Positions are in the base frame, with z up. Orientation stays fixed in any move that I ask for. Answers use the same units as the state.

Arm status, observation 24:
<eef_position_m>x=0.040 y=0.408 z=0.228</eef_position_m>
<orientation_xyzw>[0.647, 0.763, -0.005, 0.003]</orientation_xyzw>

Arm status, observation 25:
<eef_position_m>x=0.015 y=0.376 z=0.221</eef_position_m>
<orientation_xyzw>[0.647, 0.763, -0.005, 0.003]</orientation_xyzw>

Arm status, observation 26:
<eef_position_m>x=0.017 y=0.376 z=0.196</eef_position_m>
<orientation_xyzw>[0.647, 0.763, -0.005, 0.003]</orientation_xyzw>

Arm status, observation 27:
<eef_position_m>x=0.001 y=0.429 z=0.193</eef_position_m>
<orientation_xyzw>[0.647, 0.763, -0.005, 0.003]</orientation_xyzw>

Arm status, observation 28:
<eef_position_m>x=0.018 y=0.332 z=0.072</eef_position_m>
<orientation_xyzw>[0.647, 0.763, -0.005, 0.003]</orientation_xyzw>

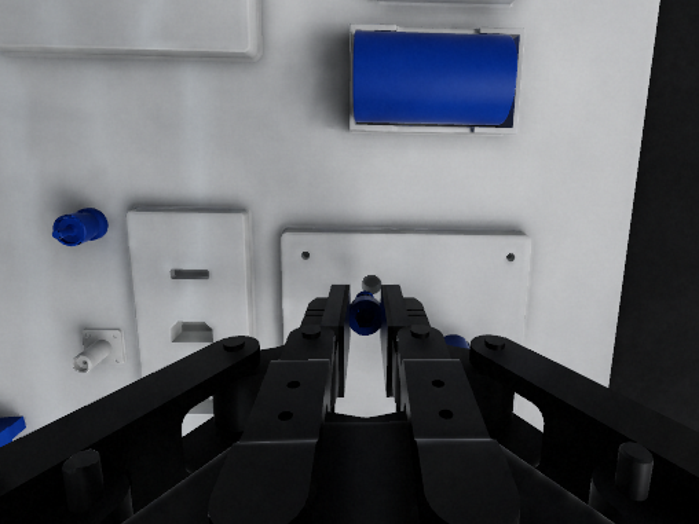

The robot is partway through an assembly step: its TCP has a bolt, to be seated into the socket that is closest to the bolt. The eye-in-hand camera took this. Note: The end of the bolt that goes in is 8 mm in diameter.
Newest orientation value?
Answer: [0.647, 0.763, -0.005, 0.003]
